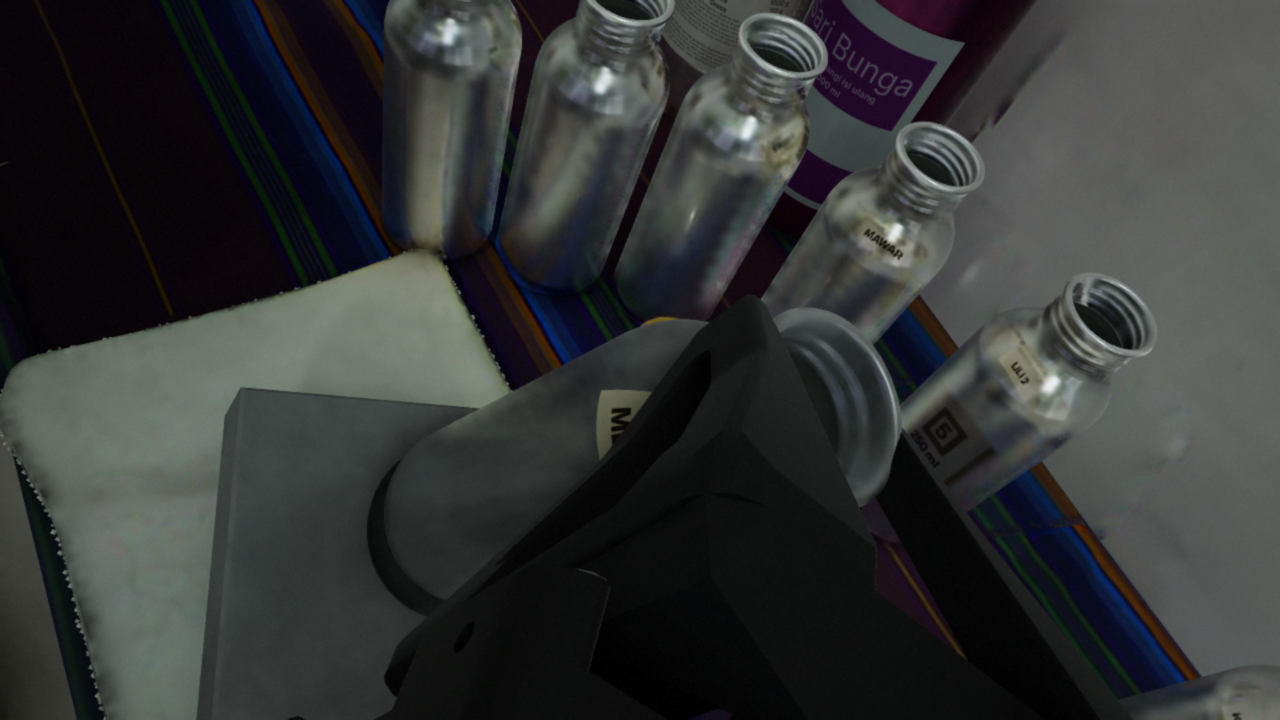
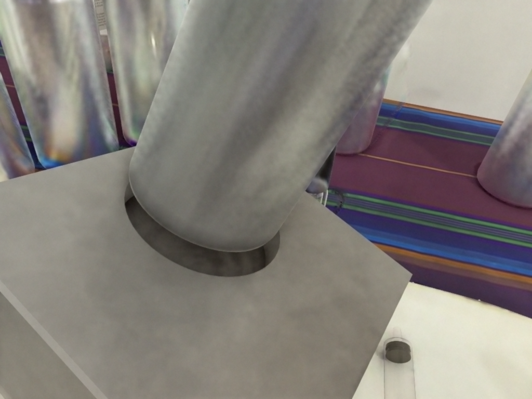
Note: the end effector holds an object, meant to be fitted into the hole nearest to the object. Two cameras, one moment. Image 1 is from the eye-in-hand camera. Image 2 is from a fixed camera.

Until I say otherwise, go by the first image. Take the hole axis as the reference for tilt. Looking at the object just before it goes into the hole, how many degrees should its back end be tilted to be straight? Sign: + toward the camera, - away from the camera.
+2°
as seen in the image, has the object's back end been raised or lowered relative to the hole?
it's been lowered.
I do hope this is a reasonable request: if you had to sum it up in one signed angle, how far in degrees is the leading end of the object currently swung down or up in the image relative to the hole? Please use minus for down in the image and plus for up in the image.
+2°
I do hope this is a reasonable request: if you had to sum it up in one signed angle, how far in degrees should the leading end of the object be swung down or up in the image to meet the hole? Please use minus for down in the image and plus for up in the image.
-2°
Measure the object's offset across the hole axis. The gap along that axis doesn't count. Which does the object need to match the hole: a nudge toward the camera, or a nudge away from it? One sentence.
It needs a nudge toward the camera.
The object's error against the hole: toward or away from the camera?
Away
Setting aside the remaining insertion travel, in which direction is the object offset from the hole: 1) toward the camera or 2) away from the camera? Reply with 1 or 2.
2
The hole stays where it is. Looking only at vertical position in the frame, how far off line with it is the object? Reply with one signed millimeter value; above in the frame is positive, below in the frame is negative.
+2.9 mm
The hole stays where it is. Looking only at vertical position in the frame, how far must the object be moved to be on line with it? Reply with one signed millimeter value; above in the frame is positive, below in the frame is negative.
-2.9 mm
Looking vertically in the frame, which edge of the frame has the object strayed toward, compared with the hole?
The top edge
